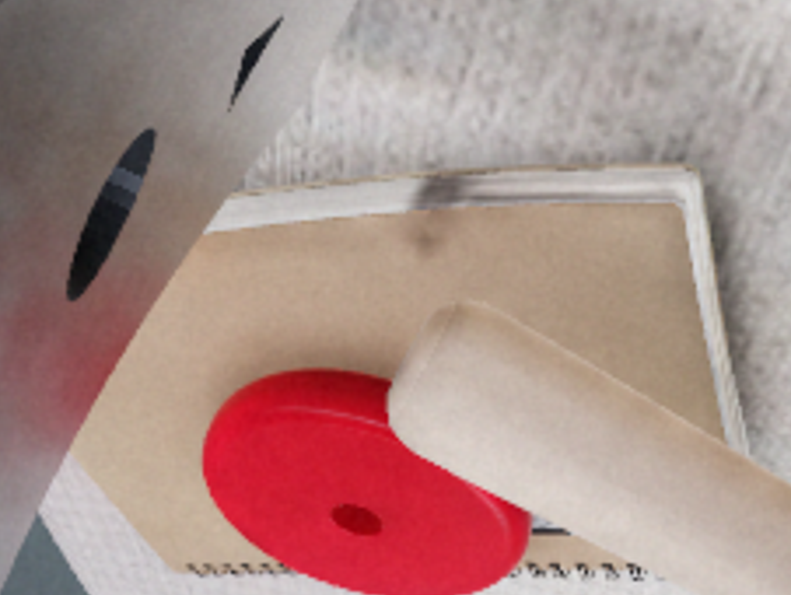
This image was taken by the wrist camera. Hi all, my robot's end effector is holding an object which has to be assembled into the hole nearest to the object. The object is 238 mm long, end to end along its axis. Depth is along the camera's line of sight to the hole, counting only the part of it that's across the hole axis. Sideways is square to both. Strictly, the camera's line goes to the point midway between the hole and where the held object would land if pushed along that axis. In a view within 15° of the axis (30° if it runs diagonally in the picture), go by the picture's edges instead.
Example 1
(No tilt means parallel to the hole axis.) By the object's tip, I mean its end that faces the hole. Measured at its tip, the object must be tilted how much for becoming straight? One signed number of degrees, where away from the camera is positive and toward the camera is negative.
-2.0°

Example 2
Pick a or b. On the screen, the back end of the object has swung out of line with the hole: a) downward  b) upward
a
